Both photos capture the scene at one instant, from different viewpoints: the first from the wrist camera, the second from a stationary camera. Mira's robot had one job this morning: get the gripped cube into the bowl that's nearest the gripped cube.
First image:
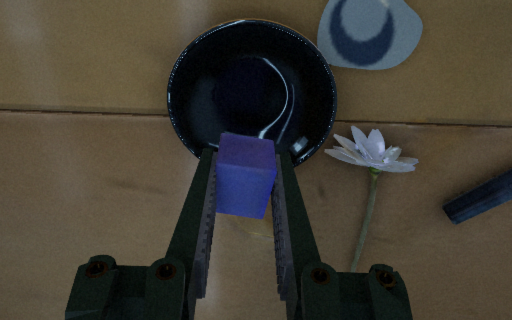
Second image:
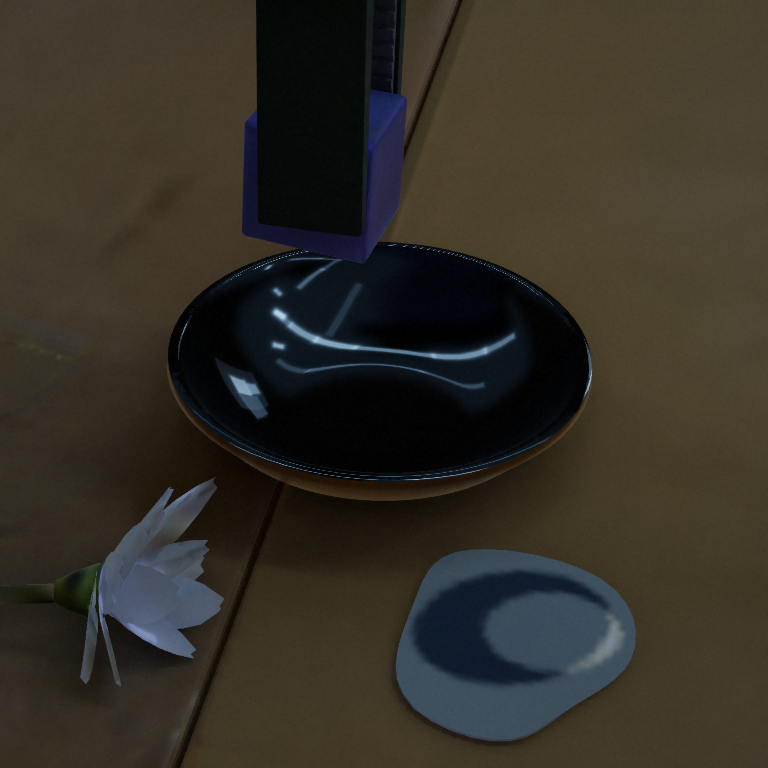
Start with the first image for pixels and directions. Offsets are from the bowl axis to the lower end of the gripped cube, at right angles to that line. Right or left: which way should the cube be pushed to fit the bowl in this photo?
It should be pushed to the right.
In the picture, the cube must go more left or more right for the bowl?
More right
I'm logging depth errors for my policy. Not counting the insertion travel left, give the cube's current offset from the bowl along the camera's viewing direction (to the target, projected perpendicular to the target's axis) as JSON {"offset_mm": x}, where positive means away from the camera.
{"offset_mm": 15.6}
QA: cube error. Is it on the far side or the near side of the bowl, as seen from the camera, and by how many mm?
Far side, 15.6 mm
